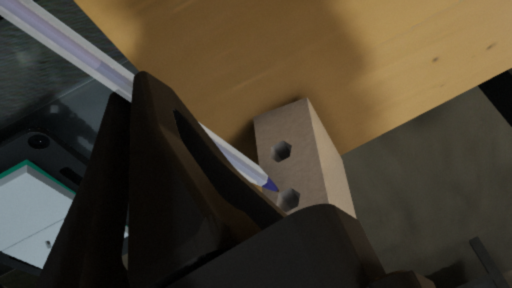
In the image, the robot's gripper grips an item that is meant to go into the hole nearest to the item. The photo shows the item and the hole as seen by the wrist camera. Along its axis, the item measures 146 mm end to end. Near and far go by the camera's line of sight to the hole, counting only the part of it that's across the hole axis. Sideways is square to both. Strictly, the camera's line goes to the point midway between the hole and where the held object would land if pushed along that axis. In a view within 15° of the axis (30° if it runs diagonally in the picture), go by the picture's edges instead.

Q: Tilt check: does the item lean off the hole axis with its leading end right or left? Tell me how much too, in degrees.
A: right, 10°
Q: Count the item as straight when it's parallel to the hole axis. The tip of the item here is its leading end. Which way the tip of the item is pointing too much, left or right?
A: It points too much to the right.
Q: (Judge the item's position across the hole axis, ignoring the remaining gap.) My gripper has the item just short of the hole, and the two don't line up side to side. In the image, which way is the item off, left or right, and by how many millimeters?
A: Left, 0.9 mm
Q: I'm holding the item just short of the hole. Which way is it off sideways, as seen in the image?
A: Left.
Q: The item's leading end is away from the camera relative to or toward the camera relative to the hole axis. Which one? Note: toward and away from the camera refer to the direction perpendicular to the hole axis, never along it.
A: away
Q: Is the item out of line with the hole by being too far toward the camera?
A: No
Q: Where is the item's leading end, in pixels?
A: [278, 191]
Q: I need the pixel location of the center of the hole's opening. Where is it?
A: [288, 199]
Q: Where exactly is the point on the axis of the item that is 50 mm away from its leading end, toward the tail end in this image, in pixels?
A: [206, 140]
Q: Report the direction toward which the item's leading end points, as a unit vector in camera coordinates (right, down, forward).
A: [0.53, 0.41, 0.74]
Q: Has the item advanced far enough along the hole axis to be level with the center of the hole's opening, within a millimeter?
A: no
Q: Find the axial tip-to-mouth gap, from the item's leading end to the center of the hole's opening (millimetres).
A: 4.3 mm
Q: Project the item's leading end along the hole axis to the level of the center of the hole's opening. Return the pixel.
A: [282, 195]
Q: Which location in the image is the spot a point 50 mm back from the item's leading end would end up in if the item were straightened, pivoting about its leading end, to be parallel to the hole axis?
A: [224, 124]
